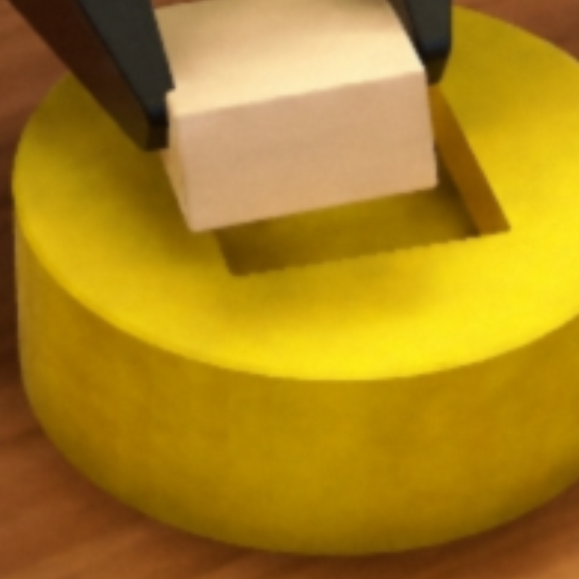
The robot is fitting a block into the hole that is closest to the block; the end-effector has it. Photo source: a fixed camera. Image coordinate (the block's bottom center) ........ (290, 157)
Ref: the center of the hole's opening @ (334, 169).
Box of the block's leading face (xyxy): [148, 82, 439, 236]
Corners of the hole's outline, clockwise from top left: (161, 110), (430, 68), (513, 231), (231, 277)
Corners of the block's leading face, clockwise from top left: (148, 127), (386, 82), (439, 188), (189, 236)
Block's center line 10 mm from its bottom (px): (281, 80)
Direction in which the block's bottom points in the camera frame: [0.10, 0.86, 0.50]
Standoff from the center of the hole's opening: 9 mm
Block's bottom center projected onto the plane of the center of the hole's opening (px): (290, 217)
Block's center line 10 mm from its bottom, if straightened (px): (291, 87)
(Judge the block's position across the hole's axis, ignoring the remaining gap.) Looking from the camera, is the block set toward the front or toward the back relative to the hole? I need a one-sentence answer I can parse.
It is set toward the front.
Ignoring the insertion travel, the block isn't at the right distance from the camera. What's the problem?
It's too close to the camera.
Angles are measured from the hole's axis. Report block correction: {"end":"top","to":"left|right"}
{"end":"top","to":"right"}
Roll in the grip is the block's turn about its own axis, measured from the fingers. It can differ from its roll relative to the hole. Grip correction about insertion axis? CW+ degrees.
-6°
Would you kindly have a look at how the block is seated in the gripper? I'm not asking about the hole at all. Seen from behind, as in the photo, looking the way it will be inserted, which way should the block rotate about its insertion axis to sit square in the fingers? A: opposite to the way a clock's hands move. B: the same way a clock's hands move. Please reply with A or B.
A
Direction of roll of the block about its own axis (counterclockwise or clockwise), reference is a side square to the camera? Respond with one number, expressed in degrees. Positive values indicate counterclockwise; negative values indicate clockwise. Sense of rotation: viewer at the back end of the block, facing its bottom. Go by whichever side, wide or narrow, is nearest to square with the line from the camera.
+8
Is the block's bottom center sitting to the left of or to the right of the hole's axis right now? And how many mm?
5 mm left
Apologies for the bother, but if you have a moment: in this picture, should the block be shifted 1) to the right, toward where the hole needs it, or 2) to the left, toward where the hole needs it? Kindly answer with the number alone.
1
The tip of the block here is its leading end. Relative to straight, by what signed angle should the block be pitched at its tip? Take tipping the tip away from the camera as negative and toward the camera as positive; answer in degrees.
-9°
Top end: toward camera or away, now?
away
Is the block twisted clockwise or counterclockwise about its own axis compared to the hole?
Clockwise
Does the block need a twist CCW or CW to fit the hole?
It needs a 4° twist CCW.
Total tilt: 11°
